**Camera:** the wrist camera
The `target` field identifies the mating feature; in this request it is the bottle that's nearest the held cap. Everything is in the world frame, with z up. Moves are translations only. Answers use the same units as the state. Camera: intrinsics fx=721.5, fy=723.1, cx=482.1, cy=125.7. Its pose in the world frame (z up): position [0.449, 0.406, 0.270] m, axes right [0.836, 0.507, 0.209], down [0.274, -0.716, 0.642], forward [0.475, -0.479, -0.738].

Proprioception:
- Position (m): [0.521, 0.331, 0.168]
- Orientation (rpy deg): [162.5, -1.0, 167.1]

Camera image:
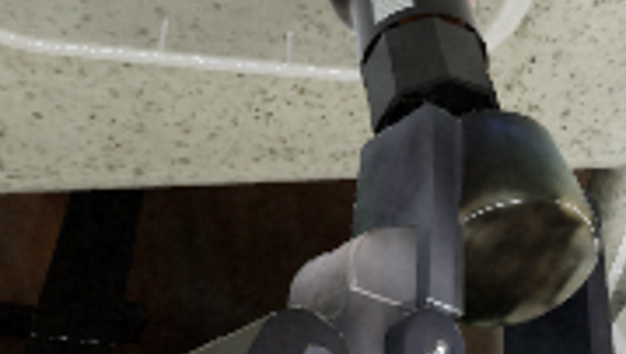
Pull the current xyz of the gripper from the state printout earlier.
[0.521, 0.331, 0.168]
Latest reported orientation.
[162.5, -1.0, 167.1]
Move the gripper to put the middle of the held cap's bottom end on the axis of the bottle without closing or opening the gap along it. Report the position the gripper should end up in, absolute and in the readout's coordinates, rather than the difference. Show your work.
Now at [0.521, 0.331, 0.168]
Move by [-0.006, 0.000, 0.000]
x: 0.521 - 0.006 = 0.515
y: 0.331 + 0.000 = 0.331
z: 0.168 + 0.000 = 0.168
=> [0.515, 0.331, 0.168]
